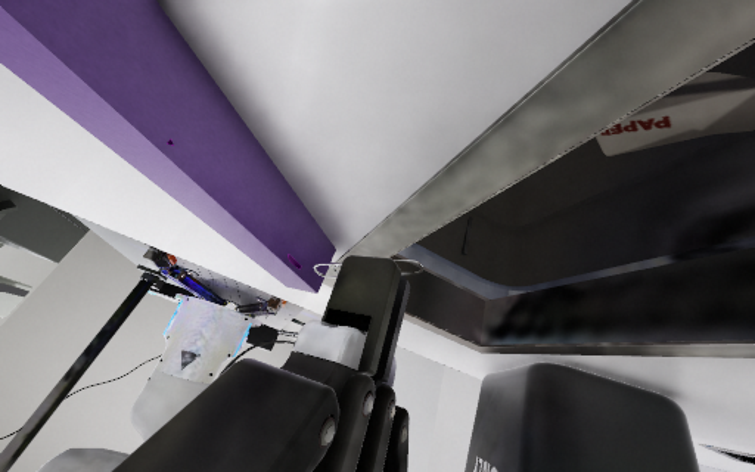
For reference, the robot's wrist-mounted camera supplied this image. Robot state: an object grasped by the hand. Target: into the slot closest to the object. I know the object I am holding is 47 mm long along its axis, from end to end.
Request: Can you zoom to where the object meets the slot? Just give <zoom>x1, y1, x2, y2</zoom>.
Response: <zoom>240, 200, 390, 350</zoom>
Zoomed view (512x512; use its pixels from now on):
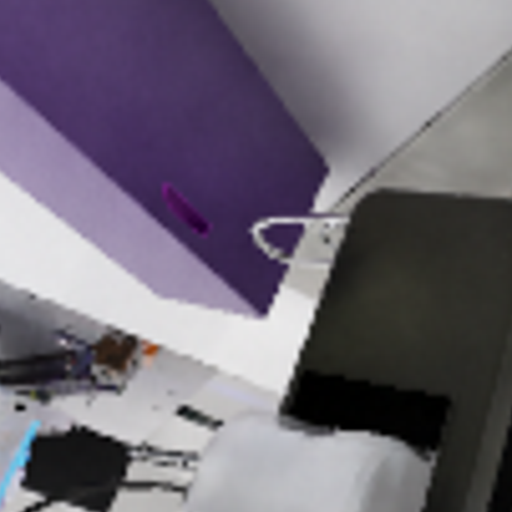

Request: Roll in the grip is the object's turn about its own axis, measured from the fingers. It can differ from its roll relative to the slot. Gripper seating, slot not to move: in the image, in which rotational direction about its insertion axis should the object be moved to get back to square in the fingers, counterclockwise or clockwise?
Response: Counterclockwise

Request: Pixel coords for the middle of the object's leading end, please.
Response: [256, 242]

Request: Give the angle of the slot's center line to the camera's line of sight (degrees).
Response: 53.4°

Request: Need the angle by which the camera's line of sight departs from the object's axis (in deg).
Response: 56.5°

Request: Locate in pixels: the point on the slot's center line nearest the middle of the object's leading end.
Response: [259, 226]

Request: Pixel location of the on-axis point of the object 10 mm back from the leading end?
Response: [327, 240]

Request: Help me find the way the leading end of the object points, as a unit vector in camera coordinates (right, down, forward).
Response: [-0.93, 0.06, 0.35]

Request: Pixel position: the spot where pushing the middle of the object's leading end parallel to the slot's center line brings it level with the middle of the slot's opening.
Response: [183, 228]

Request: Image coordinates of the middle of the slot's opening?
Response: [186, 212]

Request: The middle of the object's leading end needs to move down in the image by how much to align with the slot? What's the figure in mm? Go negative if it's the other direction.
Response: -2.0

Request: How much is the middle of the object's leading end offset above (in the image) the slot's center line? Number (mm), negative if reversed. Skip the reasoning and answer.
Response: -2.0

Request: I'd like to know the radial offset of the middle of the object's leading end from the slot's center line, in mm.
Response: 2.0 mm
